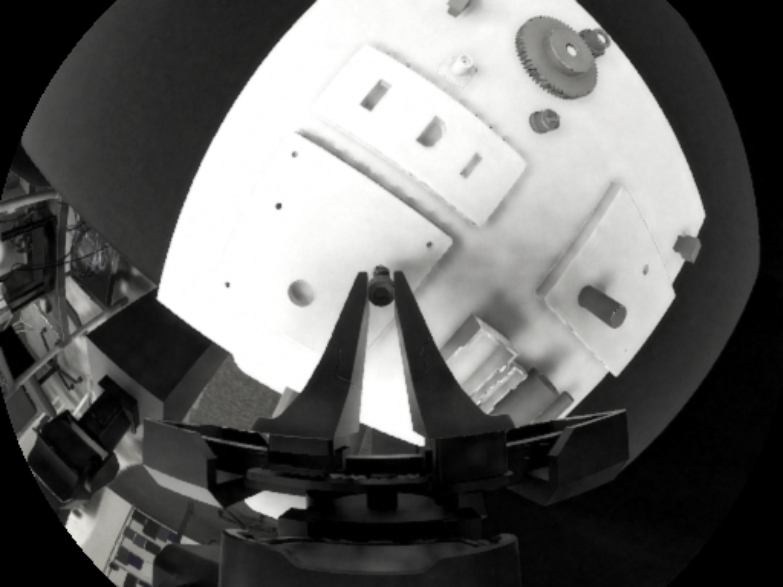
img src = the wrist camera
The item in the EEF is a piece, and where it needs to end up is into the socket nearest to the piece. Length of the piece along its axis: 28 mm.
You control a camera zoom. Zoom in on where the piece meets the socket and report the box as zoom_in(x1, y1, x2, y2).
zoom_in(300, 180, 460, 340)
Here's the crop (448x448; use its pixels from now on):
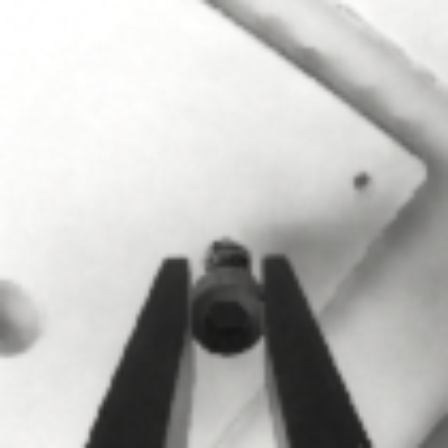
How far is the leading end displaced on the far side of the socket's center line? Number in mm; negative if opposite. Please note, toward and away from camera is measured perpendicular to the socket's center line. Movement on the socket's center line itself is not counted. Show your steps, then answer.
Leading end at [229, 260], socket at [225, 260]
Gap along the axis ≈ 8.1 mm
Pushed straight in, it lands at [229, 248]
Its miss has a component of 11.9 px to the near side
Scale that way ≈ 4.73 px/mm
Offset = 11.9 / 4.73 = 2.5 mm
Answer: -2.5
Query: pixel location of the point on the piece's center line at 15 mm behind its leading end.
[228, 289]
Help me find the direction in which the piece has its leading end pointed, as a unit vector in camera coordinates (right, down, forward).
[-0.02, -0.41, 0.91]
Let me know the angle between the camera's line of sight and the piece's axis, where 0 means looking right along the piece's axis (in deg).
20
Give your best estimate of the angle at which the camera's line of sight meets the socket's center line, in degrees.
18
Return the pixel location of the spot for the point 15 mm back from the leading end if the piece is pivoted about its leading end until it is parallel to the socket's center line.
[230, 286]
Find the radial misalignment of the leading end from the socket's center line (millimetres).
2.6
